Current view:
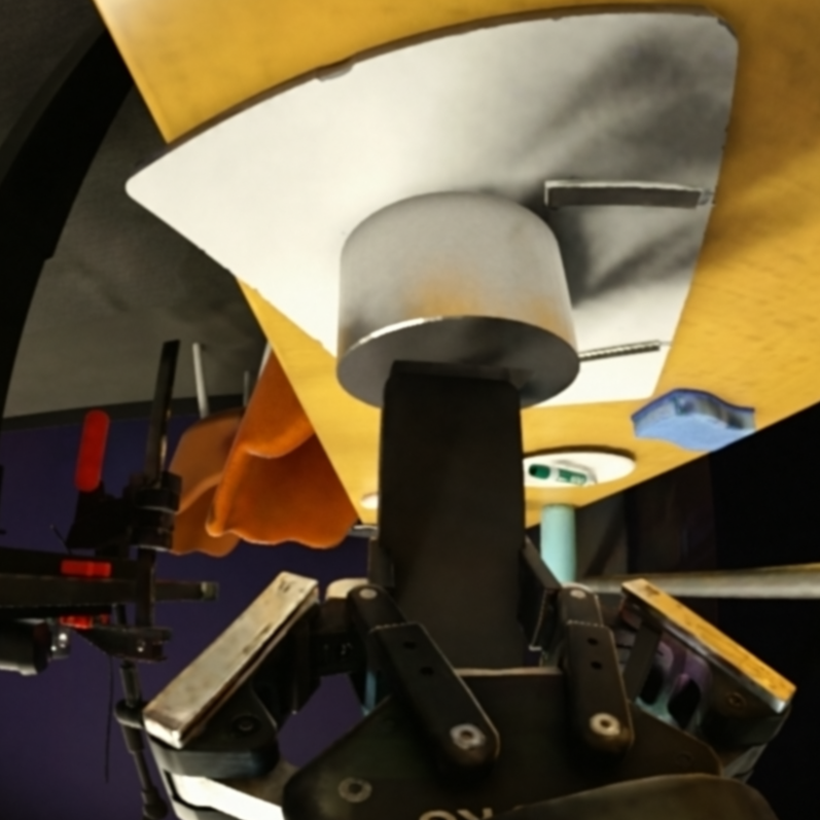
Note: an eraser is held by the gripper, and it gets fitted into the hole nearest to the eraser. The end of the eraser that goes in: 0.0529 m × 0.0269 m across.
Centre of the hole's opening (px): [458, 379]
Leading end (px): [447, 388]
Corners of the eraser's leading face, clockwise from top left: [391, 370], [513, 379], [494, 405], [386, 398]
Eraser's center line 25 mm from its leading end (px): [448, 448]
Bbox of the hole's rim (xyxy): [385, 359, 537, 397]
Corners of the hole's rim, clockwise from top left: [392, 359], [537, 370], [512, 397], [385, 390]
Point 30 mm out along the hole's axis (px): [462, 453]
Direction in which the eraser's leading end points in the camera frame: [0.04, -0.98, 0.17]
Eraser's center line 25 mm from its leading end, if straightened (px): [449, 449]
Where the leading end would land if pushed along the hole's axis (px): [447, 384]
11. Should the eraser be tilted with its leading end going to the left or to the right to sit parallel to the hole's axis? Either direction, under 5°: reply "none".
none
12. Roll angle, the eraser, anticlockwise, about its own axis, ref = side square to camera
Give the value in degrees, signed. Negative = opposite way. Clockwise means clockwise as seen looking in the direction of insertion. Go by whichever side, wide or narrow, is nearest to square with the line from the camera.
-11
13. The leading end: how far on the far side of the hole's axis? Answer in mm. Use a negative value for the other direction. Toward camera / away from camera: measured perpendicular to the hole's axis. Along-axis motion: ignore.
4
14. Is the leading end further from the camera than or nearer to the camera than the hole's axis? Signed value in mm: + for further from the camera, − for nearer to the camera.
4
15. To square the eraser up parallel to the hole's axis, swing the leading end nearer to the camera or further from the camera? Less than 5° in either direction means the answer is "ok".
ok
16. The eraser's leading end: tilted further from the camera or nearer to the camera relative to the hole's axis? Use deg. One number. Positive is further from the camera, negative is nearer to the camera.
2
